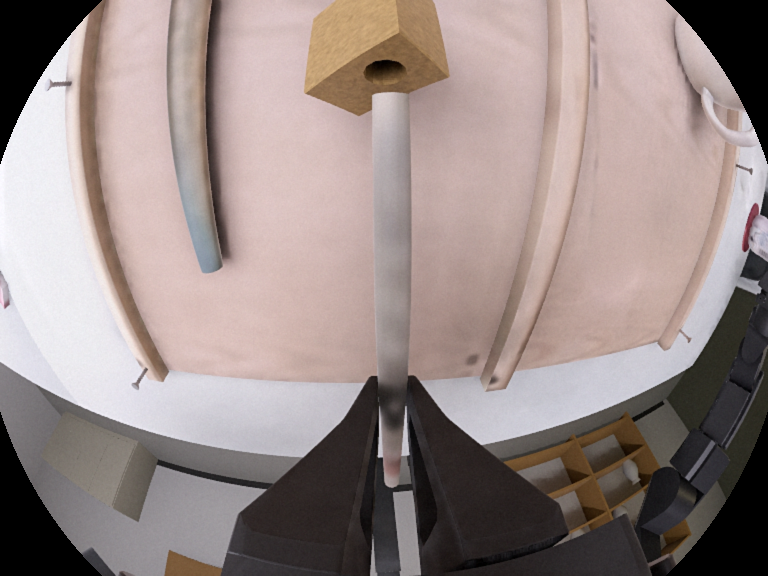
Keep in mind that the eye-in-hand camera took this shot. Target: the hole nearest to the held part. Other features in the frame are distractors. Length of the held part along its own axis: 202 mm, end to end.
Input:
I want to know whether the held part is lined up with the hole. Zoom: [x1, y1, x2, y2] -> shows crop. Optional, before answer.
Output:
[250, 40, 510, 300]
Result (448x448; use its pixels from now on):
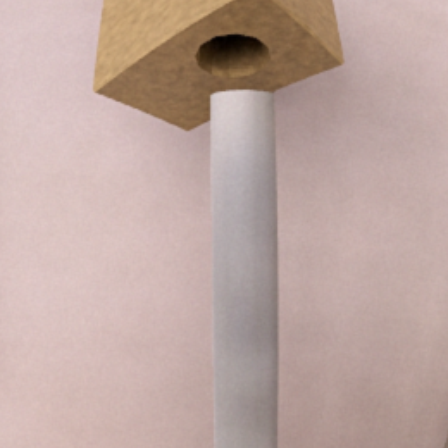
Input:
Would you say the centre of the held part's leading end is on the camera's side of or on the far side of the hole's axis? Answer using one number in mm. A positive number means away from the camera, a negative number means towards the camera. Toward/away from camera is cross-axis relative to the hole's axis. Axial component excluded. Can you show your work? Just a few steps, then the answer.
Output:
Leading end at [242, 94], hole at [233, 56]
Gap along the axis ≈ 6.7 mm
Pushed straight in, it lands at [240, 56]
Its miss has a component of 0.2 px away from the camera
Scale that way ≈ 4.45 px/mm
Offset = 0.2 / 4.45 = 0.0 mm
Answer: 0.0
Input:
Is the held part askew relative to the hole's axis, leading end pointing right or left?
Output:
Right
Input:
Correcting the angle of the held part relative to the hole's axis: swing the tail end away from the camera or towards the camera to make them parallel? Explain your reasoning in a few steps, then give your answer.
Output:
If it were straight, the held part would be seen about 55° from end-on
It's seen about 82° from end-on
Its tail end leans 82 - 55 = 27° away from the camera, so its leading end points towards the camera
Answer: Towards
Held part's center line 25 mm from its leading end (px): [245, 277]
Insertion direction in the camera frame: [-0.03, -1.00, -0.08]
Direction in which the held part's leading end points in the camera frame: [-0.02, -0.85, -0.53]
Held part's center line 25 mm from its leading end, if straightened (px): [251, 277]
